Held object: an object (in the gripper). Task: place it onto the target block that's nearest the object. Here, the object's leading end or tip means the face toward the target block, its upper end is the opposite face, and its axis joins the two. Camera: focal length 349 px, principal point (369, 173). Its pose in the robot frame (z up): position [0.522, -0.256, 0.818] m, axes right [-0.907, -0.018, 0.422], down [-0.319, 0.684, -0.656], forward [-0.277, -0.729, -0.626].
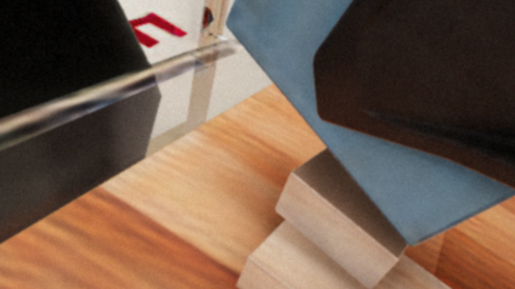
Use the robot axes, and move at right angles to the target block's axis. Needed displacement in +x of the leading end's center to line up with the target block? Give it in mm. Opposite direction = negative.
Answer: -10.2
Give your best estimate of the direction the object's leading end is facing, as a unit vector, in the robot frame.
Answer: [0.19, -0.15, -0.97]
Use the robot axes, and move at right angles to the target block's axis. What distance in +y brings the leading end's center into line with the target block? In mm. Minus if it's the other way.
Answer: +9.6
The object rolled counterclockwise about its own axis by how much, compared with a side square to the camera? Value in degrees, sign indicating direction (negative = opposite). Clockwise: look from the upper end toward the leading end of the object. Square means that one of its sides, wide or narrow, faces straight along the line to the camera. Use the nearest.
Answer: -10.2
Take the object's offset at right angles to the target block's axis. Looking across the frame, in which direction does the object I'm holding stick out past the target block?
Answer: To the left.
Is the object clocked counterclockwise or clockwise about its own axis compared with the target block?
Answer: Clockwise
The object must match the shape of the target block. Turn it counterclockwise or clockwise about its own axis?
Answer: Counterclockwise
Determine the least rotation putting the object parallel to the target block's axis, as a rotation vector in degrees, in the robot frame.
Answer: [9, 11, 0]
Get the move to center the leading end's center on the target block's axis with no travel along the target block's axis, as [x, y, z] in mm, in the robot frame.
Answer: [-10.2, 9.6, 0.0]
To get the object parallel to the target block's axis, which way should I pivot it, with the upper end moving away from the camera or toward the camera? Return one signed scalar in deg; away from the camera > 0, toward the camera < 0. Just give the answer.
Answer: +5.0
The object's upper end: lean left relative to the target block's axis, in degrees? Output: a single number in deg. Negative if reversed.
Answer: -13.3
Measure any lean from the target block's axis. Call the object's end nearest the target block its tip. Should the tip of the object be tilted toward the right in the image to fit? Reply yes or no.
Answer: yes
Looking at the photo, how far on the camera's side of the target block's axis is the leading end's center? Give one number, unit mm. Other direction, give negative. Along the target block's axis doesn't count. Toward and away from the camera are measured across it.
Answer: -6.1
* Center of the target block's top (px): (375, 182)
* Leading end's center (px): (352, 117)
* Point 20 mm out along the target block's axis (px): (417, 120)
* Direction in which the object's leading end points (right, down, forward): [-0.58, 0.47, 0.66]
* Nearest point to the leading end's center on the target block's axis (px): (391, 157)
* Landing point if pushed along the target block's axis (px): (338, 143)
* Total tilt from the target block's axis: 14.2°
